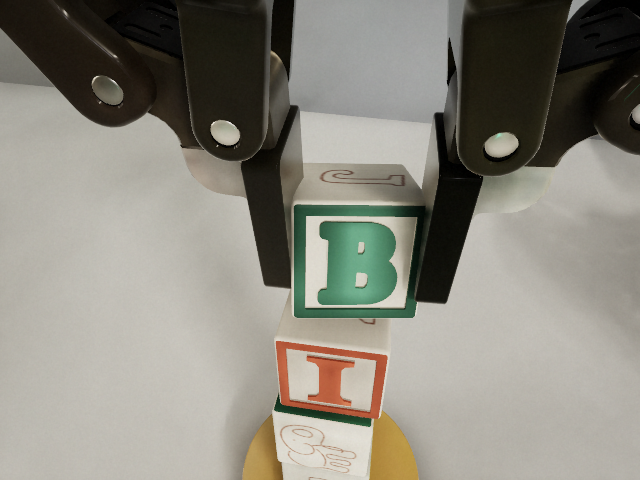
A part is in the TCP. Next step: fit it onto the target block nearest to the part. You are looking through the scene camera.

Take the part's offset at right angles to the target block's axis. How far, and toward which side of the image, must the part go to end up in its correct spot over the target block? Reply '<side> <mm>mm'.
left 2.6mm
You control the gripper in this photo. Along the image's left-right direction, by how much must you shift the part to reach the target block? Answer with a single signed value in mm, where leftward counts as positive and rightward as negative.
+2.6 mm
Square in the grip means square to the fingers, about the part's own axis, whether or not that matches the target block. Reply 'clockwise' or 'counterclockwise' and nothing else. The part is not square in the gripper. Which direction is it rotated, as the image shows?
counterclockwise
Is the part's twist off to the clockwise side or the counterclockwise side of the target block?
counterclockwise
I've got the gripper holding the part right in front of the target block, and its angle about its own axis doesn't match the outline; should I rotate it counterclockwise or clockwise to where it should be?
Rotate it 11.0° clockwise.
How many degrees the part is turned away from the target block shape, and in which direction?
11.0° counterclockwise
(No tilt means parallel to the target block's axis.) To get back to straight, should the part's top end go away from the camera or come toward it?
Toward
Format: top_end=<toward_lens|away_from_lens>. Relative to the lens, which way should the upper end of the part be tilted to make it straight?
top_end=toward_lens
